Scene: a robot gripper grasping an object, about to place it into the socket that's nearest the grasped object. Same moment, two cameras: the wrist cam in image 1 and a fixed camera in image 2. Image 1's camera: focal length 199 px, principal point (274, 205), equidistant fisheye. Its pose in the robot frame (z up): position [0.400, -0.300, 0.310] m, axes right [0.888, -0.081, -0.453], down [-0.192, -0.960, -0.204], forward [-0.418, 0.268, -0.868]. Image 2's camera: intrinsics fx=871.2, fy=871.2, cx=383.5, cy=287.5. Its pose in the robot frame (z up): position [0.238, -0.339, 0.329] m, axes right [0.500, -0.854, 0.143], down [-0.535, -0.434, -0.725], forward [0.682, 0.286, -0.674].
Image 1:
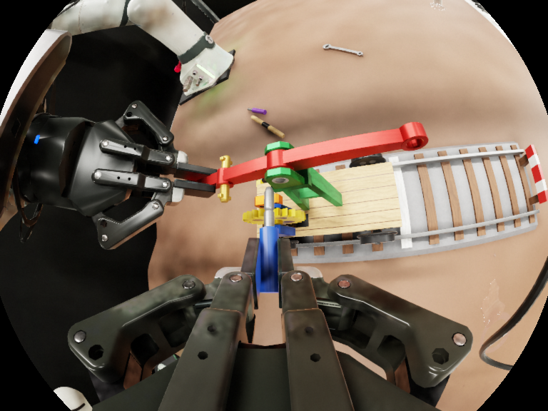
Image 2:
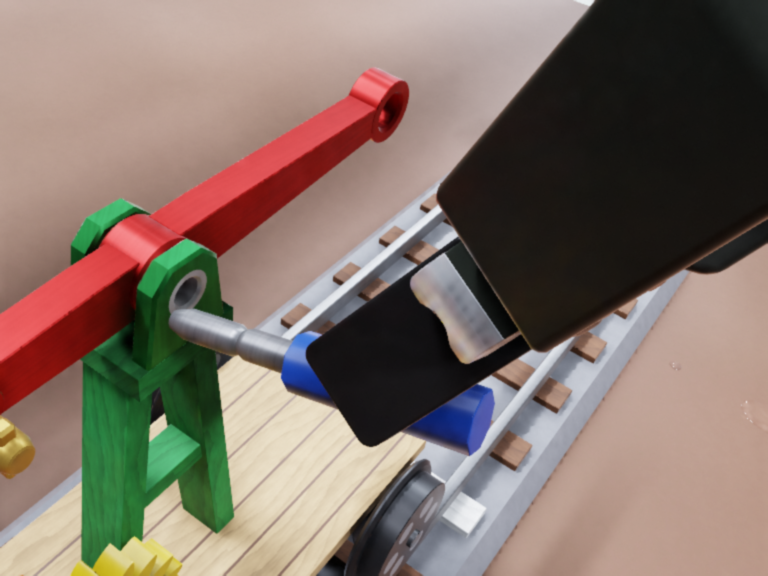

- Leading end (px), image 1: (269, 188)
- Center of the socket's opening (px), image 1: (280, 180)
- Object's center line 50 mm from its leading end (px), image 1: (269, 257)
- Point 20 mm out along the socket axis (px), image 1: (281, 208)
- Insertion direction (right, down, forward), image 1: [-0.02, -0.97, 0.23]
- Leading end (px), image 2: (175, 319)
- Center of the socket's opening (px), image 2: (187, 293)
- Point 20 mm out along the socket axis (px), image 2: (255, 337)
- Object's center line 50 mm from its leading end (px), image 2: (379, 388)
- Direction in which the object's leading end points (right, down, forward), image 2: [-0.88, -0.25, 0.40]
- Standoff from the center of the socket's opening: 5 mm
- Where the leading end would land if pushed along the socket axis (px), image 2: (159, 309)
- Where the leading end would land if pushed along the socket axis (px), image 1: (269, 182)
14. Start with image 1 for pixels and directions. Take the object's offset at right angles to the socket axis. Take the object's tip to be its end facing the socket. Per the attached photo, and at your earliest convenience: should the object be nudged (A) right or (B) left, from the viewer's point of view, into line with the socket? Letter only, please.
A
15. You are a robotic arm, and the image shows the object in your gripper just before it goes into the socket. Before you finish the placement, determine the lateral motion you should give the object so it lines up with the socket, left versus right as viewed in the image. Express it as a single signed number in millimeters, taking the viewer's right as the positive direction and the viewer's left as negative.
+8 mm
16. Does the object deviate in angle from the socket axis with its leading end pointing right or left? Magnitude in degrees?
0 degrees
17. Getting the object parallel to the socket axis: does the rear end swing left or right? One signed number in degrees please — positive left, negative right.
0
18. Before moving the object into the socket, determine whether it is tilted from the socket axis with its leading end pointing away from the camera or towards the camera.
Away
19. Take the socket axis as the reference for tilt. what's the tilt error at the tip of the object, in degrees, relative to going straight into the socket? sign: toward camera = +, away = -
-14°
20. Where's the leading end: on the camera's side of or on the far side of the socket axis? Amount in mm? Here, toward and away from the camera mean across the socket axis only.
Far side, 3 mm
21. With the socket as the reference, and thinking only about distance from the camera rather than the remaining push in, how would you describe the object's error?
Further from the camera than the target
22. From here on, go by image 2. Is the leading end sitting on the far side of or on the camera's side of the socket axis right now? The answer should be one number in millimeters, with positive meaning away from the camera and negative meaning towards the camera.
-6
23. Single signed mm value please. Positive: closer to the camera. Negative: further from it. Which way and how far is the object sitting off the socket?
6
